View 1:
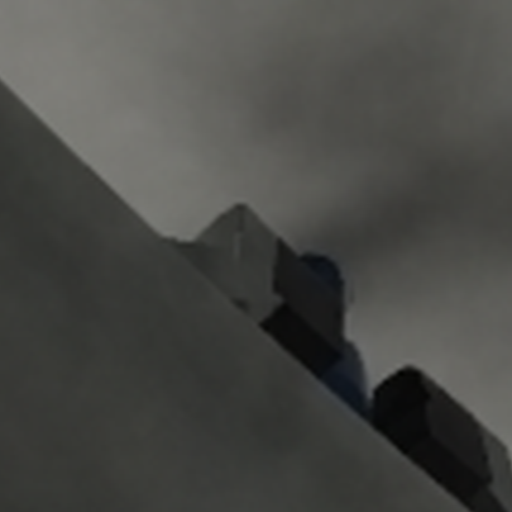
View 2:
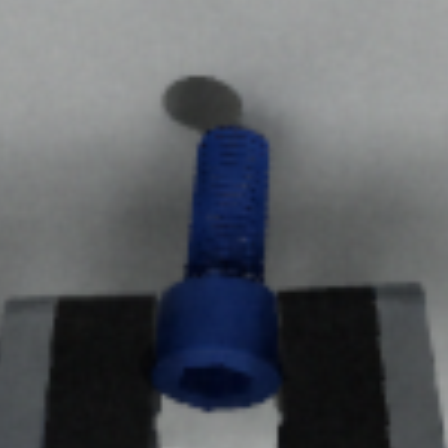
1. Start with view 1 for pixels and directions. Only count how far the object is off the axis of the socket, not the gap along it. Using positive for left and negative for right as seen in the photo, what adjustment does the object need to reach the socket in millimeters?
-1 mm
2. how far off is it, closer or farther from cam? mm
closer, 5 mm
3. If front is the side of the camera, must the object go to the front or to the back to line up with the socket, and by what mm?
To the back, 5 mm.
